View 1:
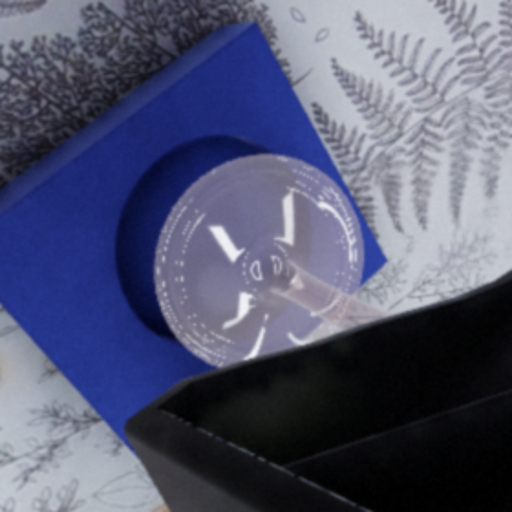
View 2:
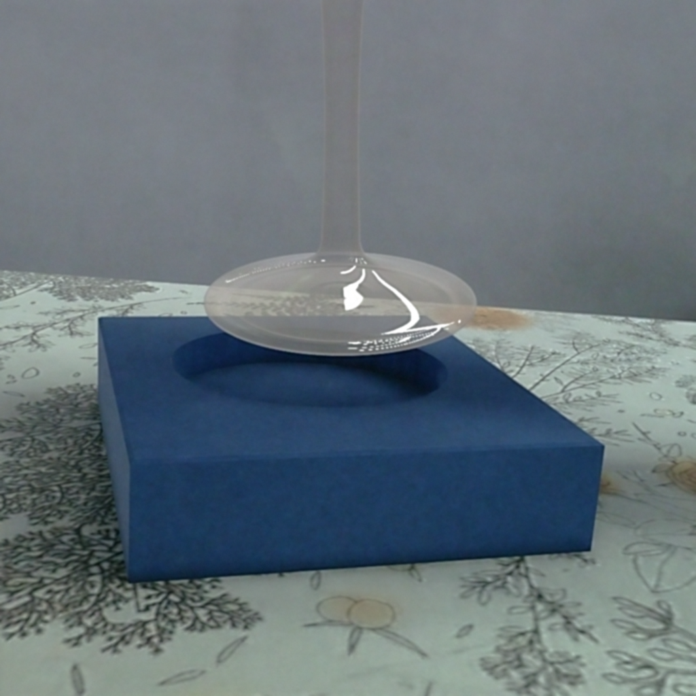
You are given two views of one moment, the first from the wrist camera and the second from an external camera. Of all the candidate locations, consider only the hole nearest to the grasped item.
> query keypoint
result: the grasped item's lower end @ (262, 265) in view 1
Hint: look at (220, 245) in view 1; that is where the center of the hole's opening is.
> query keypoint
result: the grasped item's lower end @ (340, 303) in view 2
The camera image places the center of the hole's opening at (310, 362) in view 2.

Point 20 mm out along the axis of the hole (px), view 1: (249, 256)
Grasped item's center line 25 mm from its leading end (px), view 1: (293, 283)
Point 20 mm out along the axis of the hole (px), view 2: (314, 286)
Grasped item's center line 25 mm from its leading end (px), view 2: (341, 209)
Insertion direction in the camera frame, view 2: [-0.06, 0.96, 0.26]
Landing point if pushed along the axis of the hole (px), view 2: (336, 358)
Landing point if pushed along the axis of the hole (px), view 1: (240, 256)
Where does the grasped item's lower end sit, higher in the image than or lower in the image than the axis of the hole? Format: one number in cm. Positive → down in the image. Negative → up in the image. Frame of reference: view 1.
+0.1
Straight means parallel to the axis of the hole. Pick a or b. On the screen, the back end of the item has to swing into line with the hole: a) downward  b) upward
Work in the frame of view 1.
b
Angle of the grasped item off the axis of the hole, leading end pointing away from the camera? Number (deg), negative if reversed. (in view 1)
+7.7
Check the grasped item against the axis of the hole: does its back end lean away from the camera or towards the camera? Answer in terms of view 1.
Towards
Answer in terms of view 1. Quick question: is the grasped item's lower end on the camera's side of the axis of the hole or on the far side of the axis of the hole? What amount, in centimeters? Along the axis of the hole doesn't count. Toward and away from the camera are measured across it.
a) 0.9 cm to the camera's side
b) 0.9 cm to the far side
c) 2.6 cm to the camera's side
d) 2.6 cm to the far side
b
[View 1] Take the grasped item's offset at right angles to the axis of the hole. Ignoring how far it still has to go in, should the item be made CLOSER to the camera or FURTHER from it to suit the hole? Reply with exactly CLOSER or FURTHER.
CLOSER
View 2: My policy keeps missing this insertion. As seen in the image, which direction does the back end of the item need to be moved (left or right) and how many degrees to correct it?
Right, 3.0 degrees
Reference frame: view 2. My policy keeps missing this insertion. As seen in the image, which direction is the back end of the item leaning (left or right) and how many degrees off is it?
Left, 3.0 degrees
